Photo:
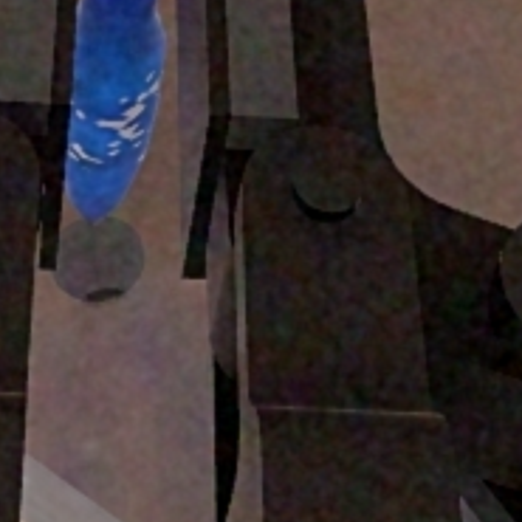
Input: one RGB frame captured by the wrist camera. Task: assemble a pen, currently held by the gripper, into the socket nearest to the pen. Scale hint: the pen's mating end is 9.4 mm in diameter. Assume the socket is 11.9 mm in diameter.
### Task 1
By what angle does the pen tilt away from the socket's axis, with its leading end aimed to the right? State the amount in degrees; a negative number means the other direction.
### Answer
-7
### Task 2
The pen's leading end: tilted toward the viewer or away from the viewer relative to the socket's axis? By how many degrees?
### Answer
away, 9°
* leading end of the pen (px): (91, 219)
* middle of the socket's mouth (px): (97, 257)
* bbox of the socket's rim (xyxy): [49, 215, 145, 301]
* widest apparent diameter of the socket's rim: 96 px
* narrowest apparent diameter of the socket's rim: 85 px
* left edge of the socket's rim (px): (48, 266)
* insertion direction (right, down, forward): [0.05, 0.69, 0.73]
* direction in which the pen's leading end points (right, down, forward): [-0.09, 0.59, 0.81]
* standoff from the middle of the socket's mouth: 7.7 mm
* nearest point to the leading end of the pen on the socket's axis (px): (92, 225)
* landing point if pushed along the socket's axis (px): (96, 252)
